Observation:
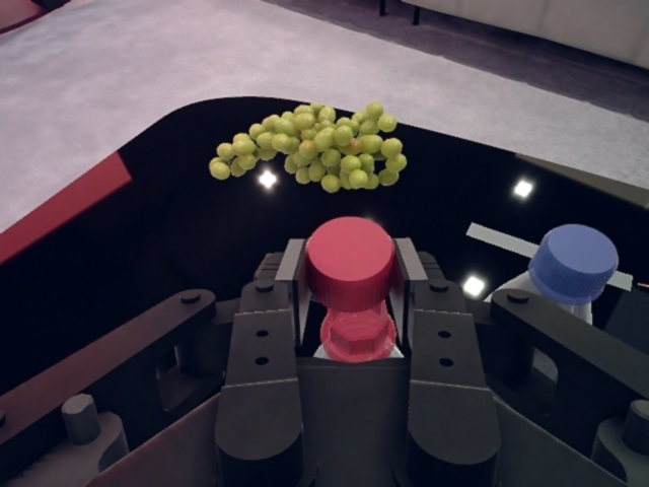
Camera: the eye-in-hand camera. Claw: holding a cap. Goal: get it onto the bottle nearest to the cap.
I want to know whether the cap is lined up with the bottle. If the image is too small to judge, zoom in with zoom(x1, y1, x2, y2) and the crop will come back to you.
zoom(240, 220, 420, 400)
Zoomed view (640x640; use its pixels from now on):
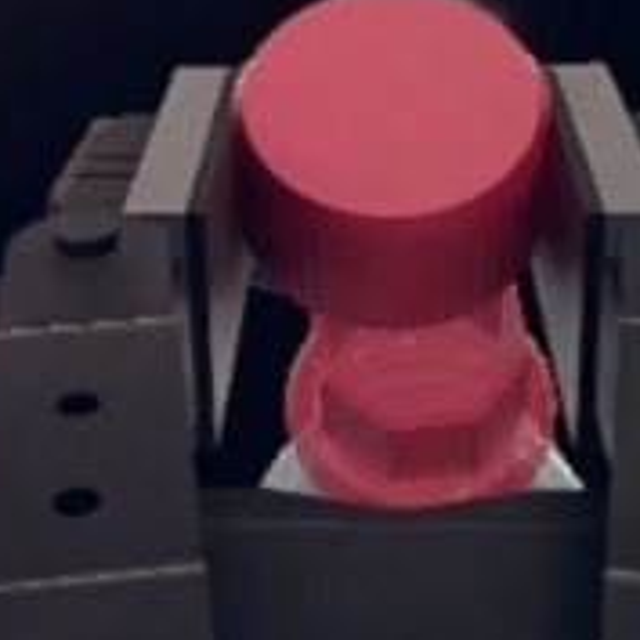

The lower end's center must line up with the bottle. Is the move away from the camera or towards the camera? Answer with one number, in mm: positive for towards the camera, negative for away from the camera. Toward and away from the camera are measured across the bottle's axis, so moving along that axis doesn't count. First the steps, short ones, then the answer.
Lower end at (390,198), bottle at (418,331)
Gap along the axis ≈ 24.8 mm
Pushed straight on, it lands at (396,327)
Its miss has a component of 4.2 px away from the camera
Scale that way ≈ 7.85 px/mm
Offset = 4.2 / 7.85 = 0.5 mm
Answer: 0.5

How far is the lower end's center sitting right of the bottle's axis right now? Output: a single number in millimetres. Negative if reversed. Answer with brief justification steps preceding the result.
Lower end at (390,198), bottle at (418,331)
Gap along the axis ≈ 24.8 mm
Pushed straight on, it lands at (396,327)
Its miss has a component of 22.3 px left
Scale that way ≈ 9.03 px/mm
Offset = 22.3 / 9.03 = 2.5 mm
Answer: -2.5
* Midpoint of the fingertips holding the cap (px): (390,180)
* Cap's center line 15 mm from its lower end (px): (390,102)
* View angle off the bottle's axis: 31 degrees
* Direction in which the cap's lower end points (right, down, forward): [0.05, 0.64, 0.76]
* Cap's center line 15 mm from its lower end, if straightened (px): (387,103)
